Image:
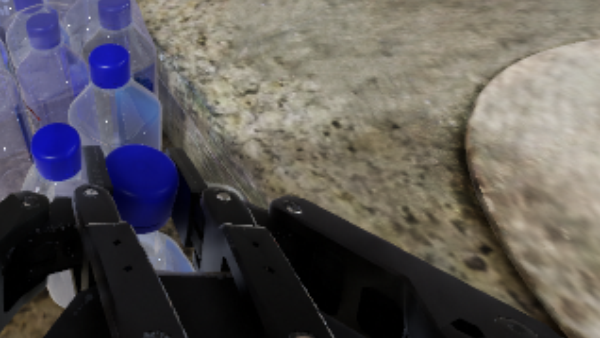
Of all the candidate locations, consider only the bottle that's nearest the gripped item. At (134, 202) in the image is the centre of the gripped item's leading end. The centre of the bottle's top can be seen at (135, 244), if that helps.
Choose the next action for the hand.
Swing the gripped item's upper end 9.5° left and 7.3° to the near side, pivoting on its leading end. Move the gripped item 3 mm to the near side. Then push it straight on.
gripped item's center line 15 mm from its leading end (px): (139, 176)
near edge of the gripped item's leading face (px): (137, 234)
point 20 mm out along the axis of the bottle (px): (134, 220)
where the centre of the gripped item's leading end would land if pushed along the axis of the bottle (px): (136, 237)
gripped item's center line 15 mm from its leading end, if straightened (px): (132, 180)
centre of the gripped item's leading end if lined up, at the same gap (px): (133, 210)
